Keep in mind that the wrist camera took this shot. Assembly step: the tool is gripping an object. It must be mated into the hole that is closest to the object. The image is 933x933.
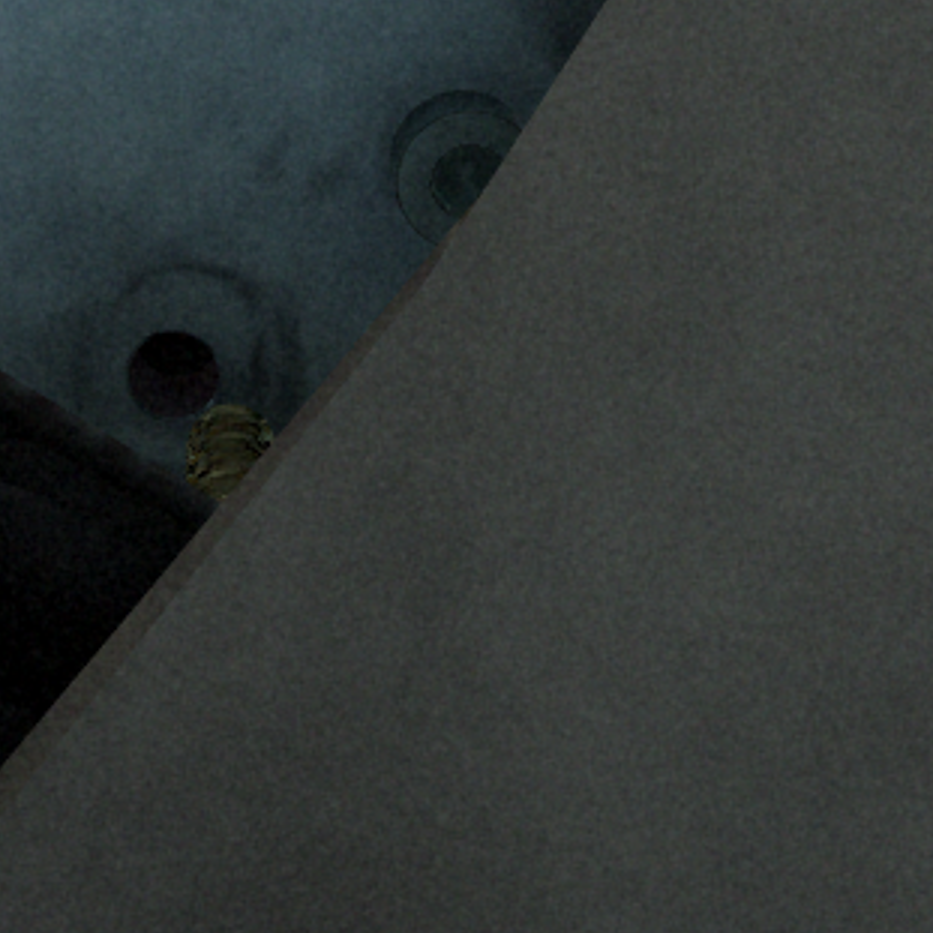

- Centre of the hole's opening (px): (173, 376)
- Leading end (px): (234, 438)
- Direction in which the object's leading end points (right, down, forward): [0.06, -0.23, 0.97]

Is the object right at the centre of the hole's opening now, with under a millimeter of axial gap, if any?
No
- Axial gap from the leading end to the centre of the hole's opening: 4.0 mm
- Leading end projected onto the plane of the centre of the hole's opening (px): (234, 423)
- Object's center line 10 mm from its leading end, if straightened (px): (234, 479)

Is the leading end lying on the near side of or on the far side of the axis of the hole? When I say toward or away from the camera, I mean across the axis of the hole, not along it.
Far side
